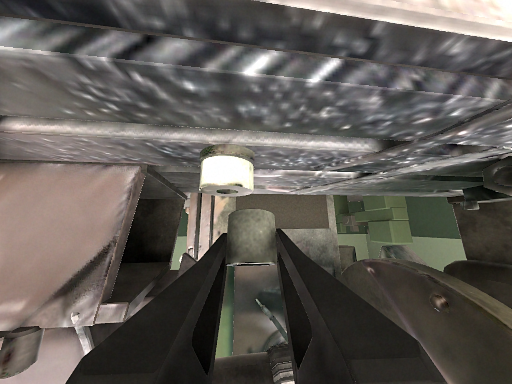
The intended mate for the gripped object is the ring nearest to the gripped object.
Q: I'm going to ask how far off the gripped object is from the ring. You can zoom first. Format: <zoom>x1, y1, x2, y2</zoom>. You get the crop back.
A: <zoom>190, 160, 370, 340</zoom>
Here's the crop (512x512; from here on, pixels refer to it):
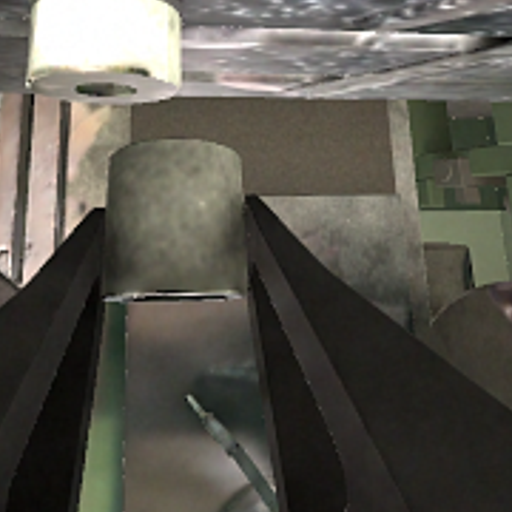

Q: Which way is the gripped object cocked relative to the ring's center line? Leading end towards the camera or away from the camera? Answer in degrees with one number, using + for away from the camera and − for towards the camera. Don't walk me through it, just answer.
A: 15

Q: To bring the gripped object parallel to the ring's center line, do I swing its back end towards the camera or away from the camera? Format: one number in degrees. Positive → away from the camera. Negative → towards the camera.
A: 15

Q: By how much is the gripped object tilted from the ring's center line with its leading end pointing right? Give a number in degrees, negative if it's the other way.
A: 1

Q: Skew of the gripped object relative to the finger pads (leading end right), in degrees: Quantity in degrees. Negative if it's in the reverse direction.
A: 0

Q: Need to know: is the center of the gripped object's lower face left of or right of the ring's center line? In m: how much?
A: right, 0.0184 m

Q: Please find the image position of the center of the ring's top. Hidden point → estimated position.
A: (105, 90)

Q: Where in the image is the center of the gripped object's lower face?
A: (174, 160)

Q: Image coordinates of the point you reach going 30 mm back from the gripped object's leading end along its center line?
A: (175, 285)

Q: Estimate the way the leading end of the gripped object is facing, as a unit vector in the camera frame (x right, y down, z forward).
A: [-0.02, -0.89, 0.46]

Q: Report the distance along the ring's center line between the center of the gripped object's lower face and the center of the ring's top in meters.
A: 0.0187 m

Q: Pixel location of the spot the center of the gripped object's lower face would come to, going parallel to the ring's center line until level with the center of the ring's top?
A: (174, 91)

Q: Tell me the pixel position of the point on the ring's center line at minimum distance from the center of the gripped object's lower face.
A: (103, 161)
